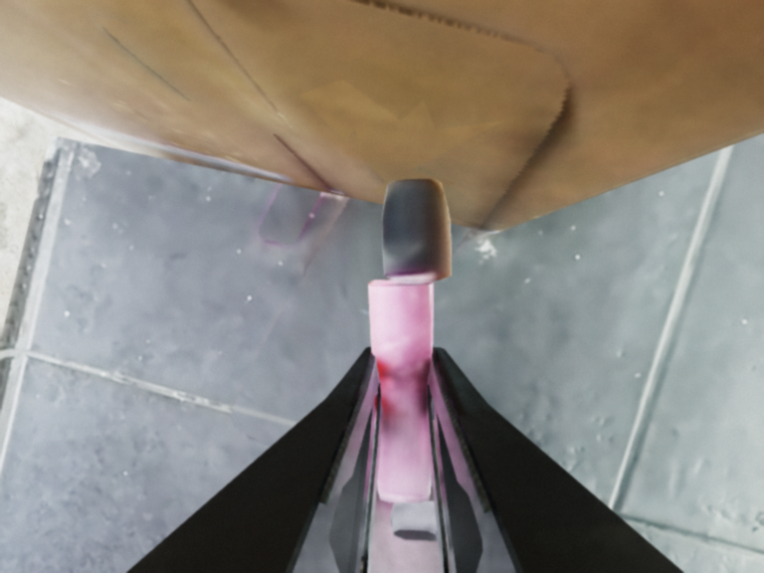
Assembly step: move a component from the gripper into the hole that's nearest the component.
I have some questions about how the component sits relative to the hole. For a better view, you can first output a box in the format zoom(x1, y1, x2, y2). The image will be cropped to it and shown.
zoom(250, 300, 520, 570)
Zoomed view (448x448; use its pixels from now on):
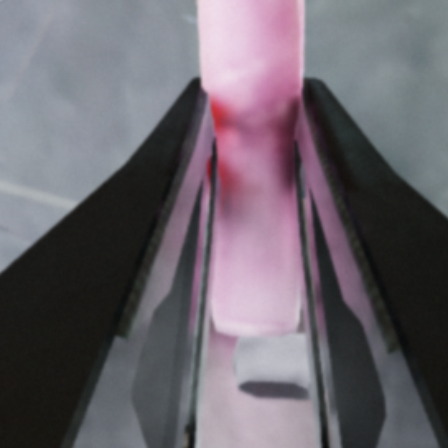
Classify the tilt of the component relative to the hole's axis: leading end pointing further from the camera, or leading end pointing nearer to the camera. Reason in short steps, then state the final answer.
Leading end at (255, 315)
50 mm back along its center line: (252, 134)
If it were straight, that would be at (269, 178)
The difference has a component of 45.5 px further from the camera
At about 4.17 px/mm, that's 45.5 / 4.17 = 10.9 mm
Its back end leans asin(10.9 / 50) = 13° that way, so its leading end points nearer to the camera
Answer: Nearer
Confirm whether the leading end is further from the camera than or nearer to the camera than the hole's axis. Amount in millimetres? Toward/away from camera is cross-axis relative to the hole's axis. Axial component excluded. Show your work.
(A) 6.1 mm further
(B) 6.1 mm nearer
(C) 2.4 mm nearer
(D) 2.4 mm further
Leading end at (255, 315), hole at (280, 364)
Gap along the axis ≈ 5.4 mm
Pushed straight in, it lands at (254, 326)
Its miss has a component of 29.7 px further from the camera
Scale that way ≈ 4.84 px/mm
Offset = 29.7 / 4.84 = 6.1 mm
Answer: A
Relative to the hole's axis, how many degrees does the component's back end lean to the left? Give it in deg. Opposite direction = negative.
6
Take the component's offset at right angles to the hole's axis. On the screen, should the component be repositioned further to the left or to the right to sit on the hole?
It should be repositioned further to the right.
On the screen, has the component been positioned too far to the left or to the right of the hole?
It has been positioned too far to the left.
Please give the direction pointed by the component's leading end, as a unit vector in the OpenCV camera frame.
[0.04, 0.96, 0.29]
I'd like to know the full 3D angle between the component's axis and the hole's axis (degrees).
14 deg
